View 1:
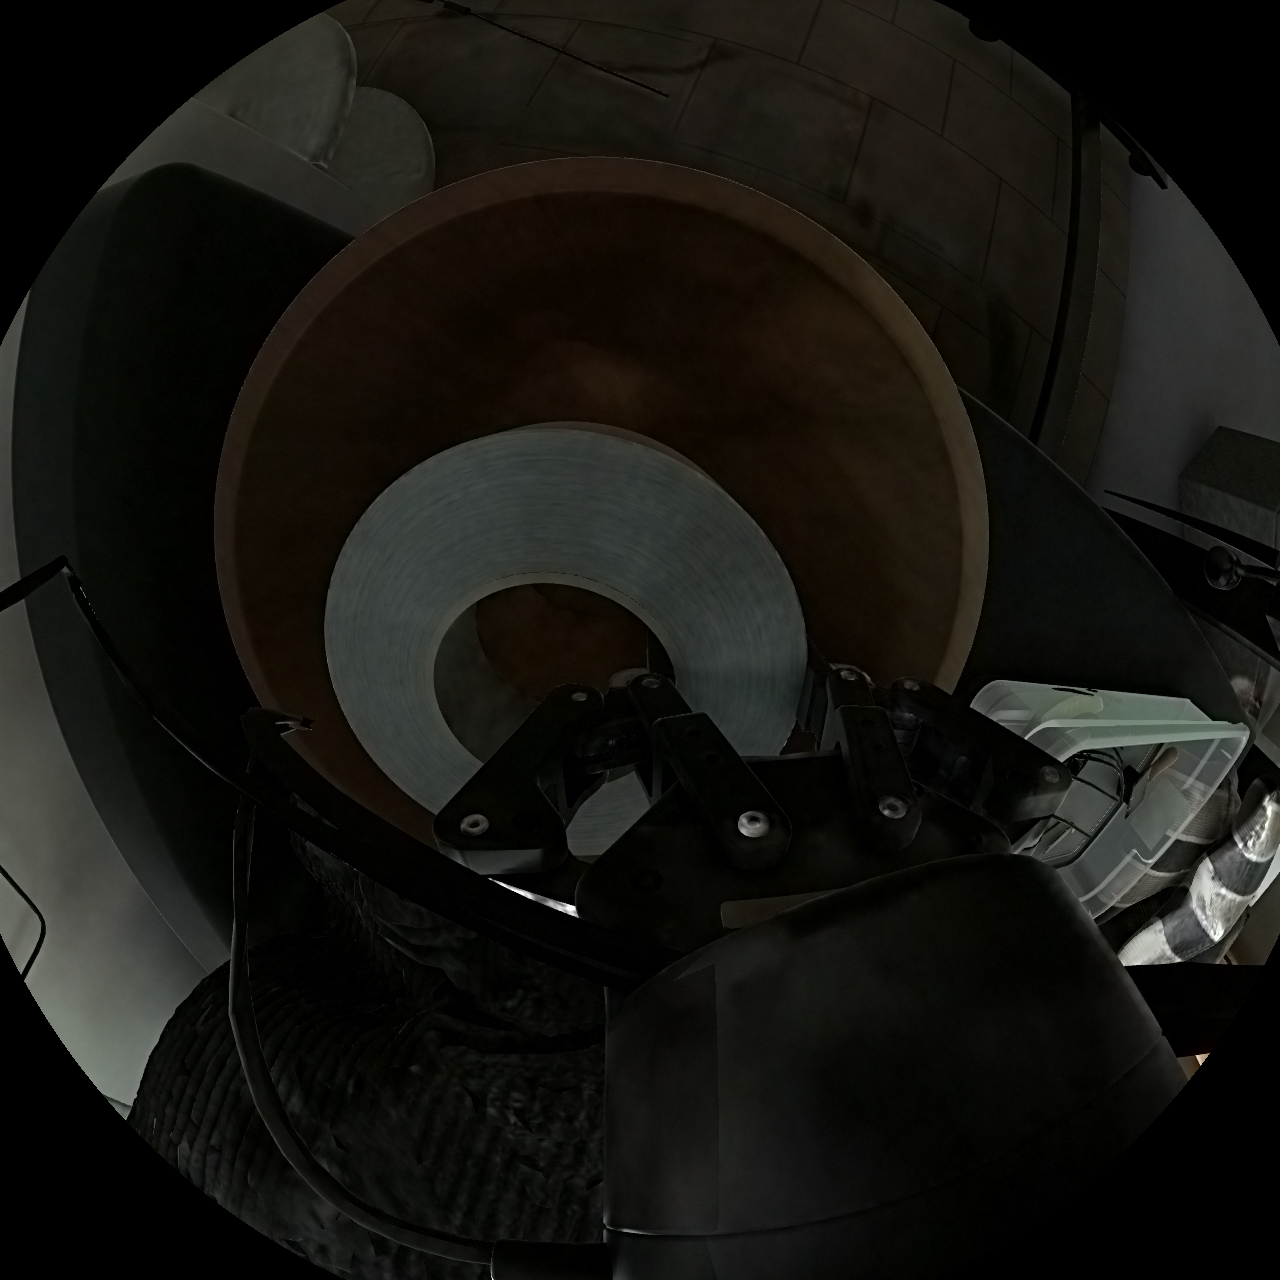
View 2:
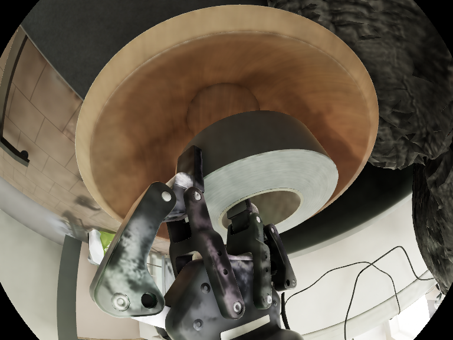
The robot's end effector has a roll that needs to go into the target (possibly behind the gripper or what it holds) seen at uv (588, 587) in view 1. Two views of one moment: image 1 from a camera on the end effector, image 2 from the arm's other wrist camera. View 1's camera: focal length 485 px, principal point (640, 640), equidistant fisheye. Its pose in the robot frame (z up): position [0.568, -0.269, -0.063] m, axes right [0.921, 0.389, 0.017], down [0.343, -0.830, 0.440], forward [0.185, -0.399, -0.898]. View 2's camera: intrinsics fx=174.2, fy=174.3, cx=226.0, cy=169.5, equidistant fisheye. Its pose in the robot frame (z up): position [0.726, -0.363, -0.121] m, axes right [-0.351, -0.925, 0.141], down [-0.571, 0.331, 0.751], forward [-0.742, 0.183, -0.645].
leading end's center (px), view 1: (569, 628)
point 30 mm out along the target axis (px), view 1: (581, 616)
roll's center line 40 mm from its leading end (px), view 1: (555, 685)
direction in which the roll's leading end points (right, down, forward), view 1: [-0.02, -0.47, 0.88]
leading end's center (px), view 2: (249, 175)
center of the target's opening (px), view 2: (236, 165)
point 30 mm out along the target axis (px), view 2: (241, 187)
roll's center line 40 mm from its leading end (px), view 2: (260, 207)
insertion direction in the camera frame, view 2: [-0.14, -0.75, 0.64]
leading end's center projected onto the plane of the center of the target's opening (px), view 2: (246, 163)
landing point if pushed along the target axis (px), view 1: (574, 610)
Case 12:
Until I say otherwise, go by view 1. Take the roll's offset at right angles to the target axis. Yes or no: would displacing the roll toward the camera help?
Yes
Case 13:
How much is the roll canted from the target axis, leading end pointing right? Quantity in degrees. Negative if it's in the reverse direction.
-0.7
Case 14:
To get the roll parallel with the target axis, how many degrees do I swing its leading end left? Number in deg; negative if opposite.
-0.7
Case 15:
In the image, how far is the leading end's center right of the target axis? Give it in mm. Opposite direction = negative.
-3.2
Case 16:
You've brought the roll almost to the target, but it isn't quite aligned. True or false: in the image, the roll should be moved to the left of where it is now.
False
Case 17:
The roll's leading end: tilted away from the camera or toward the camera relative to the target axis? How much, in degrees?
toward, 1.7°
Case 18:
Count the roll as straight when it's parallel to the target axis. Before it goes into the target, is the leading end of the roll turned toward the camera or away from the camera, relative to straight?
toward
